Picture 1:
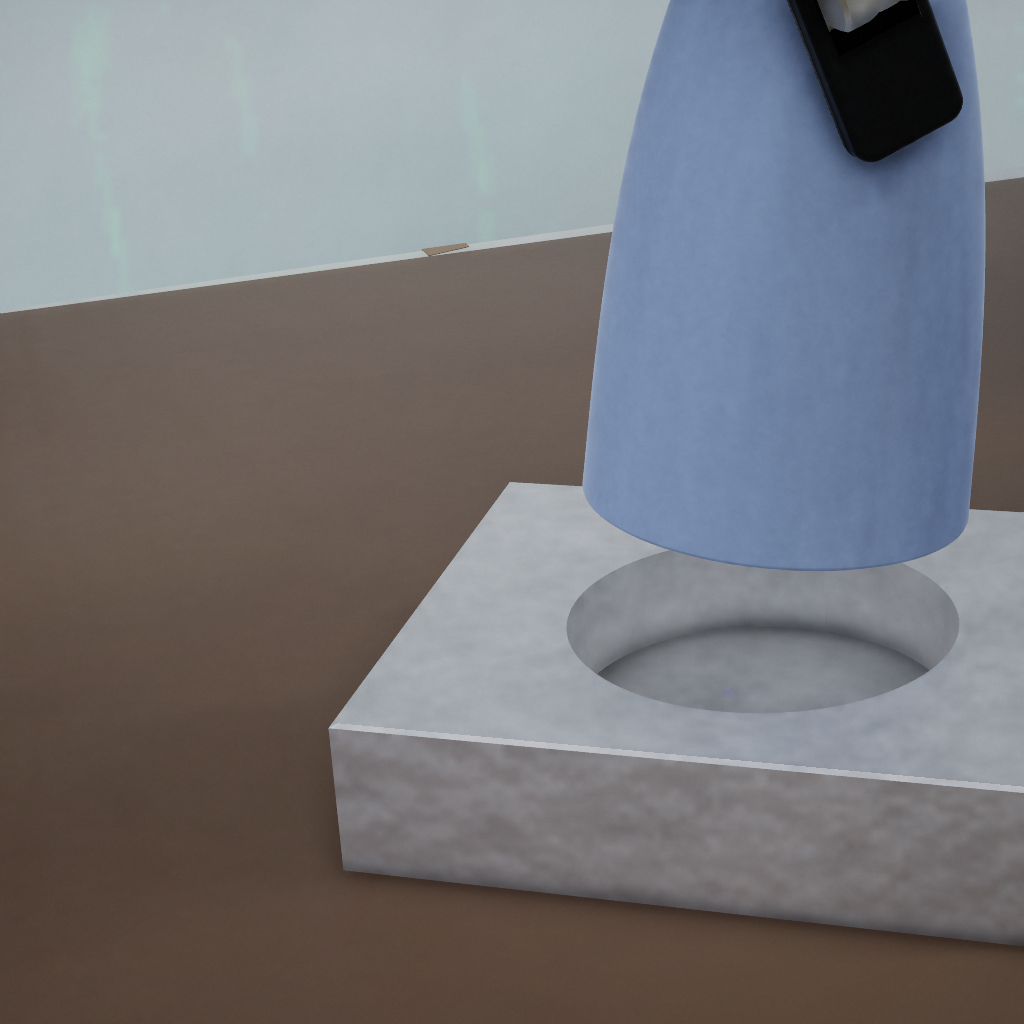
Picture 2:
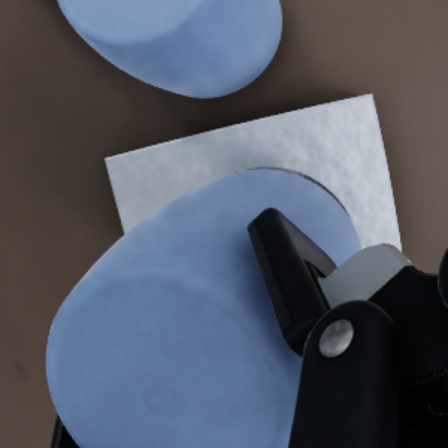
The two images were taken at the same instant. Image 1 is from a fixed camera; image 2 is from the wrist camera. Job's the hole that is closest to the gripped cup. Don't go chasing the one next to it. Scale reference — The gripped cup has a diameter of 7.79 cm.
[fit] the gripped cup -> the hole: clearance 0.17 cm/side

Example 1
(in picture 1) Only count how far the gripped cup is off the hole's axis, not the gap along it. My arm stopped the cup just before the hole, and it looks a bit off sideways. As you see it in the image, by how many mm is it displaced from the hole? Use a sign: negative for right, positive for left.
-3.1 mm

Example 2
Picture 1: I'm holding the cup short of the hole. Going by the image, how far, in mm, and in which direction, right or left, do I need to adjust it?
3.1 mm, left

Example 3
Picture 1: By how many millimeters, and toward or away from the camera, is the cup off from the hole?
2.2 mm toward the camera.

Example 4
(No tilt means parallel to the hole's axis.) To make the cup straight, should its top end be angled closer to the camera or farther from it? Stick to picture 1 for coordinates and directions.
It should be angled closer to the camera.

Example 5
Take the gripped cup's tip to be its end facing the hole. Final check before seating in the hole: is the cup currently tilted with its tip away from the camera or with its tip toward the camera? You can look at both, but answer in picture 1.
It is tilted with its tip 3° toward the camera.

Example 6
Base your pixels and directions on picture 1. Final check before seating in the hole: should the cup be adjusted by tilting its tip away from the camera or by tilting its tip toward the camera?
It should be adjusted by tilting its tip 3° away from the camera.

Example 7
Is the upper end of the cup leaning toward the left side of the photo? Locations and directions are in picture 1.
No
